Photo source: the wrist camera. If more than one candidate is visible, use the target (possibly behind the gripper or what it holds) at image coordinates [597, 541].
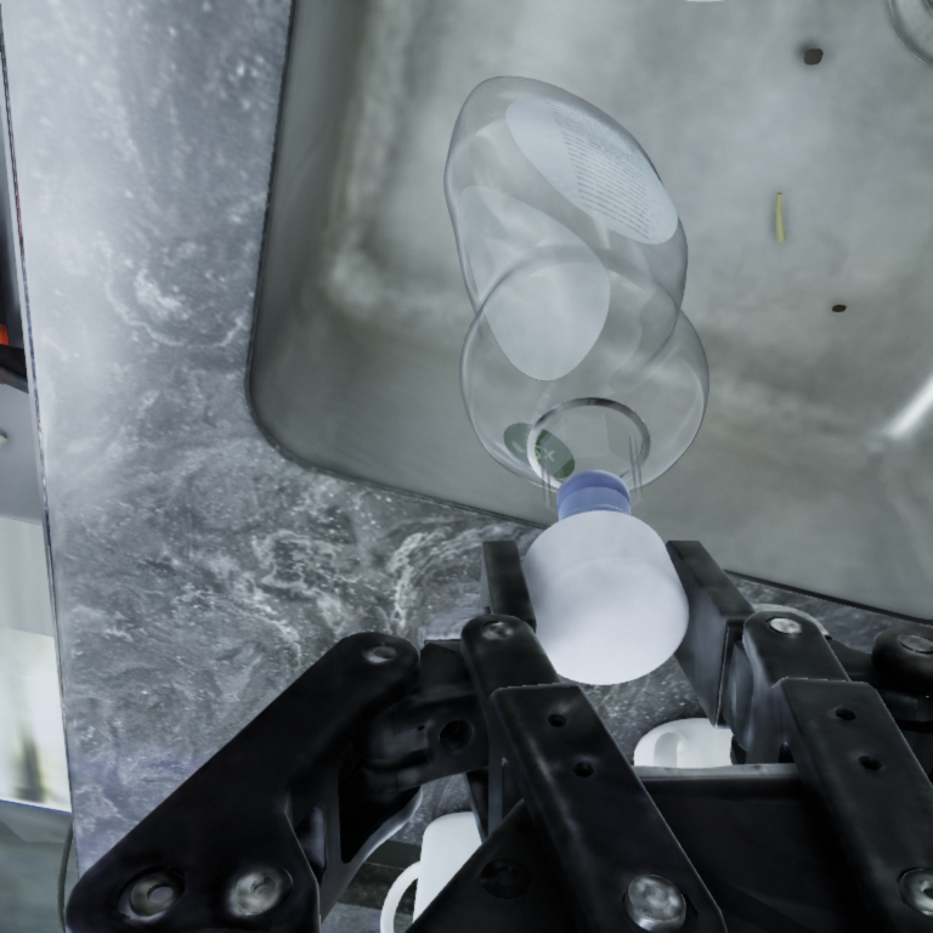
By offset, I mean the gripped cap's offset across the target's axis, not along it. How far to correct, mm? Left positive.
-1.3 mm
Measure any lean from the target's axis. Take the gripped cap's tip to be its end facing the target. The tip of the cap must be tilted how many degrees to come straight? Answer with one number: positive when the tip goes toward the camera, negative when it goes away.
+13°
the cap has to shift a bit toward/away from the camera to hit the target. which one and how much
away, 3.8 mm
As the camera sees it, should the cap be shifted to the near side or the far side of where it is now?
the far side
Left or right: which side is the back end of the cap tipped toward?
Right
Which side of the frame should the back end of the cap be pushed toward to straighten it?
Left
